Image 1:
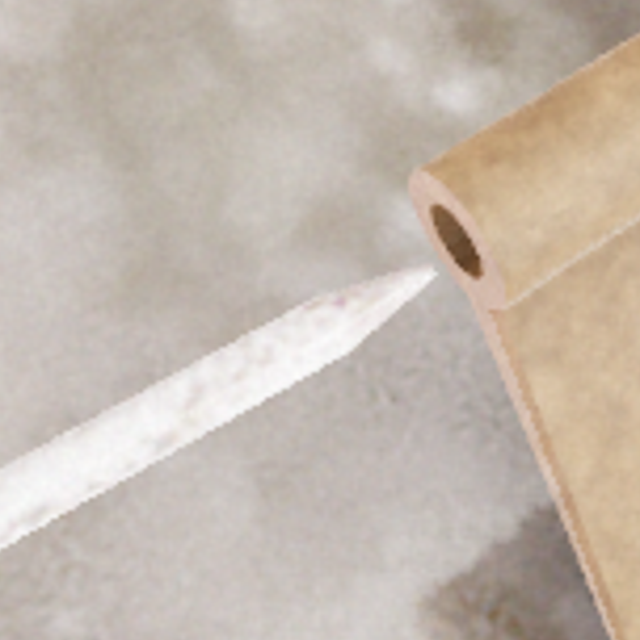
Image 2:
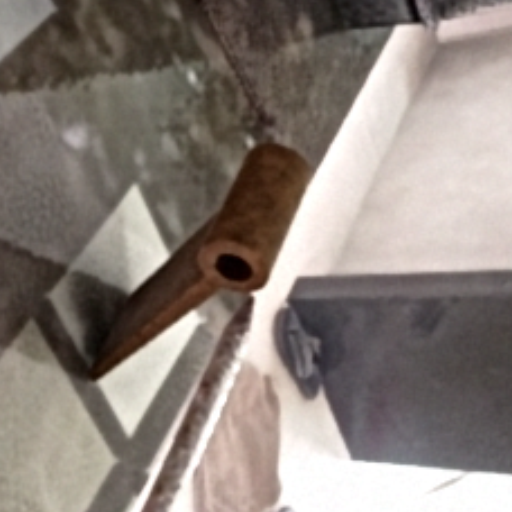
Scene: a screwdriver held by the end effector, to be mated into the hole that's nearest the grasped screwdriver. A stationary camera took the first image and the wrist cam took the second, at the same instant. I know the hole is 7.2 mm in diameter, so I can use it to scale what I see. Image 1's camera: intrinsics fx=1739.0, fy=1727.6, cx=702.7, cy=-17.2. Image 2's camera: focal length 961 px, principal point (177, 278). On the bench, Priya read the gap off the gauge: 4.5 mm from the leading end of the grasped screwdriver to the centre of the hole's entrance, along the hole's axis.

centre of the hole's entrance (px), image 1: (456, 241)
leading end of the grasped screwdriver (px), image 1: (431, 269)
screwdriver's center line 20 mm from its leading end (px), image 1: (194, 399)
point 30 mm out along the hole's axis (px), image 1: (122, 454)
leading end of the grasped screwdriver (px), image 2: (252, 297)
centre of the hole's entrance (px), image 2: (233, 268)
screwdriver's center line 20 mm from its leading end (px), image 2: (214, 382)
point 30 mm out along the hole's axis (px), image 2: (172, 402)
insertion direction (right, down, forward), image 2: [0.36, -0.73, 0.58]
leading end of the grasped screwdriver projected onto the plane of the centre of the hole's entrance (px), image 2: (260, 278)
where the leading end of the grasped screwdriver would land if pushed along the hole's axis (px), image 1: (478, 239)
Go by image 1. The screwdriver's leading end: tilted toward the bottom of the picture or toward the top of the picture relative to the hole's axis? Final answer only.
down
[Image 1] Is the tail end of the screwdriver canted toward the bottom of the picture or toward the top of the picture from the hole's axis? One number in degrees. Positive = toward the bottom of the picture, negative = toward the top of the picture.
-4
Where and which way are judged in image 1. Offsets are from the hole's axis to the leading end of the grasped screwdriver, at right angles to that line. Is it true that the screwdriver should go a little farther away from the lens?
Yes
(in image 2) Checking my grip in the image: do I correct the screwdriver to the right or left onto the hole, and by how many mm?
Left, 5 mm
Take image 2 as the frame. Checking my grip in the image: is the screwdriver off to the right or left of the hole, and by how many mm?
Right, 5 mm
